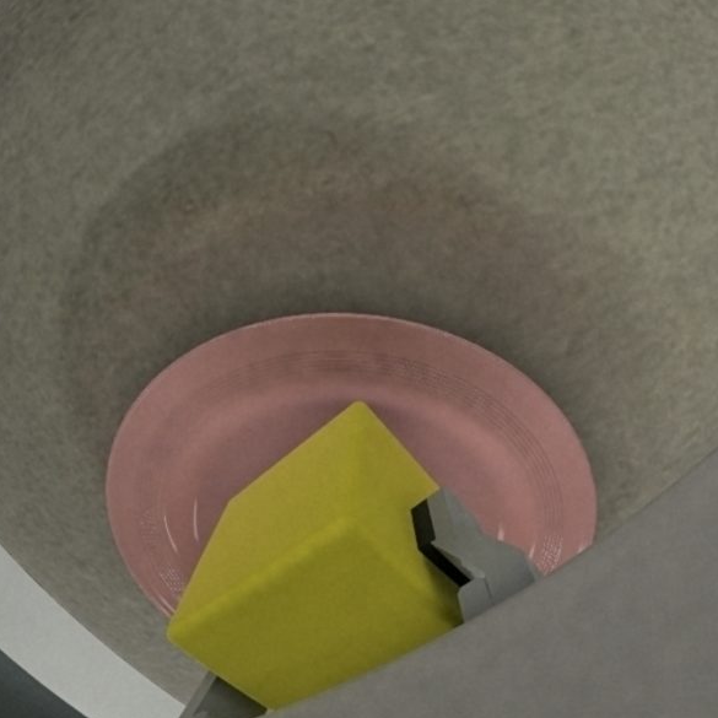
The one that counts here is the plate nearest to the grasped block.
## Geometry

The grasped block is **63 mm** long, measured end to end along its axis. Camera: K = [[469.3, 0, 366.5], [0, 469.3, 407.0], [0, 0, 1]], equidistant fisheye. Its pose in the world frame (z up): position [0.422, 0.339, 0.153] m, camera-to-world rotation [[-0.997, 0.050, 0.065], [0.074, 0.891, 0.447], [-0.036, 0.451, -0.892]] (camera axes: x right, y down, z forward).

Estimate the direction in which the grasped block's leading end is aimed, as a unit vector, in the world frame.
[0.02, 0.10, -0.99]
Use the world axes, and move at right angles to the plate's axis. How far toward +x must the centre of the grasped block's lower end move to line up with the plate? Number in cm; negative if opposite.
+0.61
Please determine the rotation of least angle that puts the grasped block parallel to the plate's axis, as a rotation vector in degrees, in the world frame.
[-6, 1, 0]
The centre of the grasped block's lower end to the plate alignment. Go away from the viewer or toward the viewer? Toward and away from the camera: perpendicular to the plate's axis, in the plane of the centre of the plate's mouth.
away
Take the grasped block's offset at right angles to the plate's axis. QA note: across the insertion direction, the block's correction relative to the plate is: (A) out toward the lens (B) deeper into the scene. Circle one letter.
B
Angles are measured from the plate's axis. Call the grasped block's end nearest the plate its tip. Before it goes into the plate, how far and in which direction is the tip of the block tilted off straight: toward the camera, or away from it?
6° away from the camera
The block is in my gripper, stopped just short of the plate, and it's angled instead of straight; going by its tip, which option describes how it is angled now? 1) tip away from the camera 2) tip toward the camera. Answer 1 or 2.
1
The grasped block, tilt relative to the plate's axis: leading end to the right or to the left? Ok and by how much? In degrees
0°
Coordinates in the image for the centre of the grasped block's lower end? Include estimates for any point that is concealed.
(351, 515)
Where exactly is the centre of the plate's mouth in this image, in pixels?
(344, 568)
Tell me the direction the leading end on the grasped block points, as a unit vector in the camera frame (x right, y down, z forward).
[0.02, -0.36, 0.93]
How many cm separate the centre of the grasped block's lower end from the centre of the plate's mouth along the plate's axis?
0.74 cm
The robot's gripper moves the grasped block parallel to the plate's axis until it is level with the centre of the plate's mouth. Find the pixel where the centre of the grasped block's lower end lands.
(352, 501)
